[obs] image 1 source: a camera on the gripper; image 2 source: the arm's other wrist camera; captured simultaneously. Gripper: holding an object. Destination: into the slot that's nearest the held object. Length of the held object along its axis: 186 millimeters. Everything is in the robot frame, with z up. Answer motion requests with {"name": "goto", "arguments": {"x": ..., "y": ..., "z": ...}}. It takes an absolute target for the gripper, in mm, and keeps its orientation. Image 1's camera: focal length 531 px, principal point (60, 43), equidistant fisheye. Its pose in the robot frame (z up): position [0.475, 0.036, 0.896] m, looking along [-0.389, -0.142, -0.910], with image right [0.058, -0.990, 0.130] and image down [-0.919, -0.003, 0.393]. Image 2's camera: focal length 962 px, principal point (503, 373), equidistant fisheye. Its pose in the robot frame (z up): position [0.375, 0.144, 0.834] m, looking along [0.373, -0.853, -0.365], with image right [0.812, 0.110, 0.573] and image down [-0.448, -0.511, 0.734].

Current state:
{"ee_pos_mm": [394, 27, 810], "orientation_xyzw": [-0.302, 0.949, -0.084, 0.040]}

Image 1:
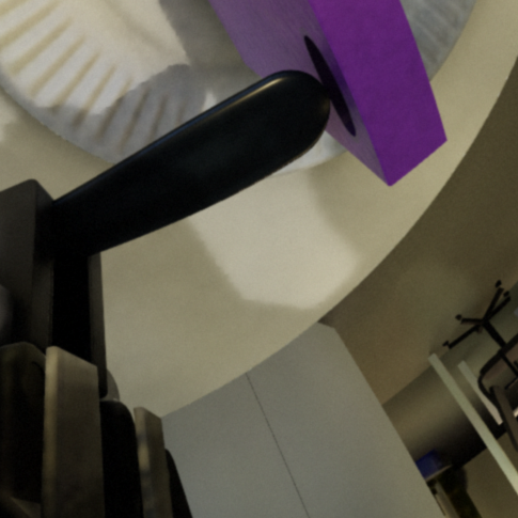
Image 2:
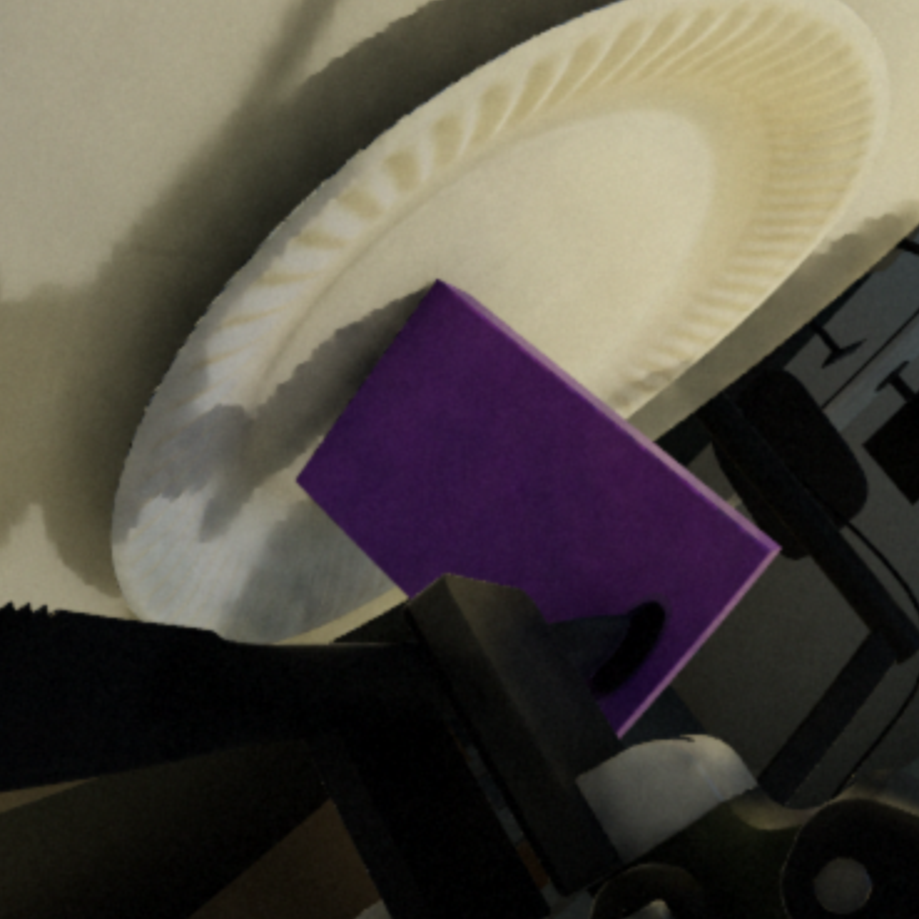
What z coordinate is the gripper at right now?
810
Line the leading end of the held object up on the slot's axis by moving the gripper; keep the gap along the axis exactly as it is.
{"name": "goto", "arguments": {"x": 395, "y": 28, "z": 811}}
